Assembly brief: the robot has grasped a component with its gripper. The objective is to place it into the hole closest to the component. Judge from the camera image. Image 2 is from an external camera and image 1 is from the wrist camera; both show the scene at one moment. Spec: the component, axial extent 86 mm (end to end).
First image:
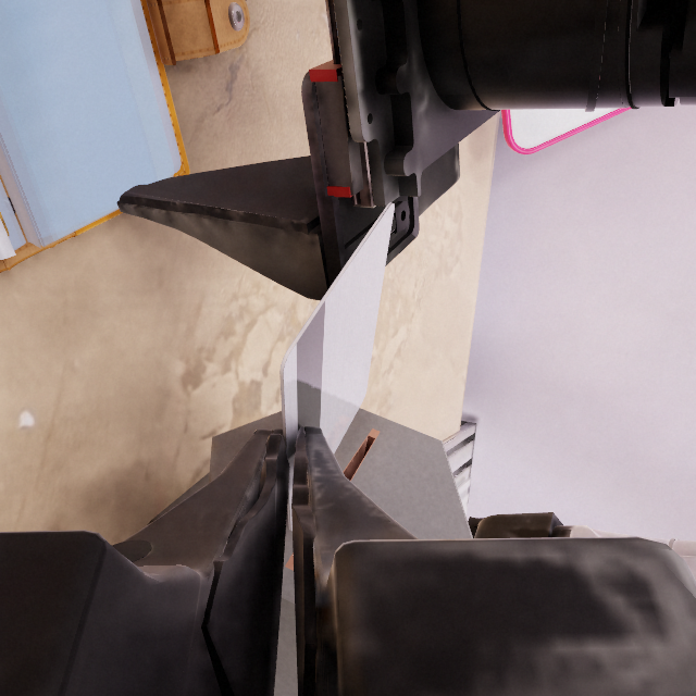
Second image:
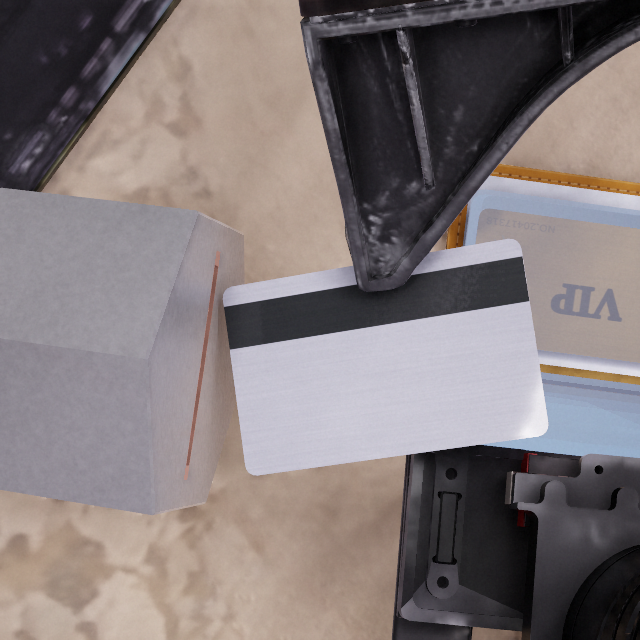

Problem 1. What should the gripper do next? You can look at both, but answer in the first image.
Tilt the component's rear end 2 degrees to the right and 16 degrees away from the viewer, pivoting on its leading end. Move the component 0.42 cm to the right and 0.49 cm toward the viewer. Then push it straight in.
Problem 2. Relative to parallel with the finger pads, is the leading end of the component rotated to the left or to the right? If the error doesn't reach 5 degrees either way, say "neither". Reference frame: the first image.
neither
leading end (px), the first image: [330, 459]
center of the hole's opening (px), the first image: [337, 490]
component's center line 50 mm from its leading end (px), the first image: [336, 368]
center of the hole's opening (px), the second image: [202, 365]
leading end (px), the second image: [234, 382]
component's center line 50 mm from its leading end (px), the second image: [406, 355]
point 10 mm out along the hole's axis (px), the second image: [236, 370]
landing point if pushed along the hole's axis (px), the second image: [206, 378]
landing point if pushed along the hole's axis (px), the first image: [327, 476]
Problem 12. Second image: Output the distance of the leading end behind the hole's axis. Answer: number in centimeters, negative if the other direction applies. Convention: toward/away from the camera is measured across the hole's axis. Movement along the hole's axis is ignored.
0.55
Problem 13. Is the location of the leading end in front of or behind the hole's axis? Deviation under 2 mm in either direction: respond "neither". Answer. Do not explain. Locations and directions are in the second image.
behind
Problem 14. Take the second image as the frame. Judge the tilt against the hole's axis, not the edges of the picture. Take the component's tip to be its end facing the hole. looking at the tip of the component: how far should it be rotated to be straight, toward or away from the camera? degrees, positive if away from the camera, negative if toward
-2°
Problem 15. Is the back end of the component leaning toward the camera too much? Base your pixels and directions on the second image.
Yes
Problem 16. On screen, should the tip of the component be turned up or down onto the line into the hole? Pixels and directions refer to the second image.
up
